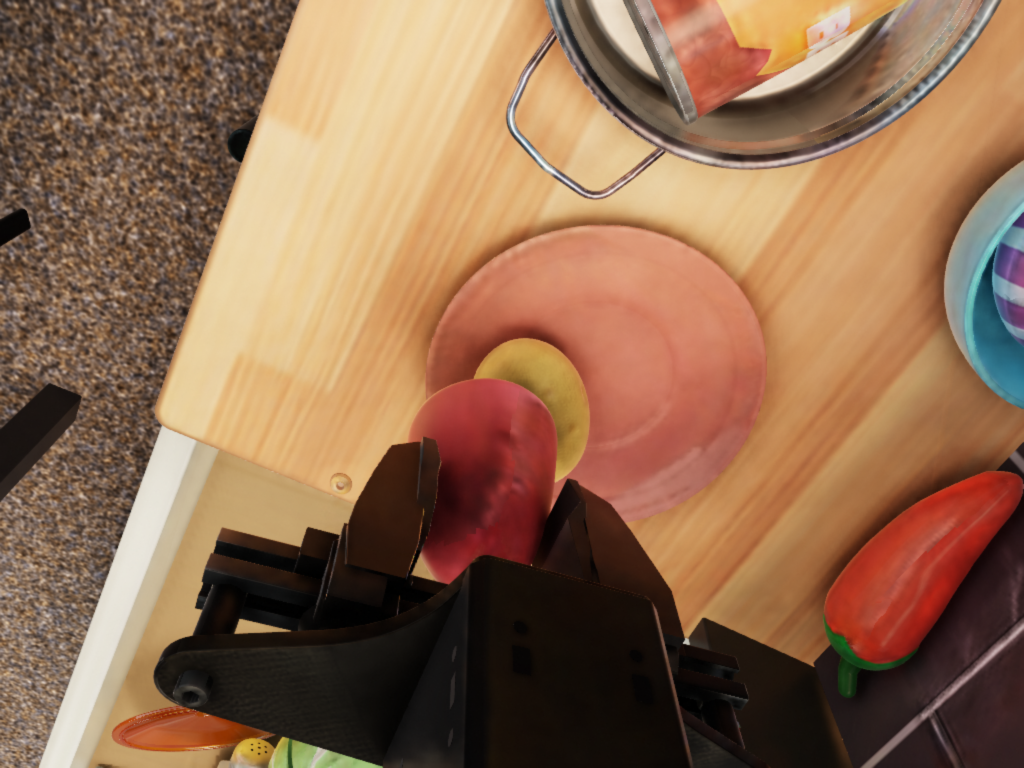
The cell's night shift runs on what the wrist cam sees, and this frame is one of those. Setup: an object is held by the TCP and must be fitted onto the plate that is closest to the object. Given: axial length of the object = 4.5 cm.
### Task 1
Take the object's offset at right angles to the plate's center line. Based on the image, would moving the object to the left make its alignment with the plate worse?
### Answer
Yes
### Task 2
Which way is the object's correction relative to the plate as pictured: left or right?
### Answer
Right
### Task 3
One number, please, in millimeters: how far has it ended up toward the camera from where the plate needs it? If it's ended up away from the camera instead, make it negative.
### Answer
+3.5 mm
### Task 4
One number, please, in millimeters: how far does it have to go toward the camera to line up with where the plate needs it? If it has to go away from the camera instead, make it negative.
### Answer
-3.5 mm
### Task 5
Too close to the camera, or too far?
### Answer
Too close.
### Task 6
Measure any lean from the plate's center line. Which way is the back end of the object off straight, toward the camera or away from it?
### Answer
Away from the camera, by 9°.
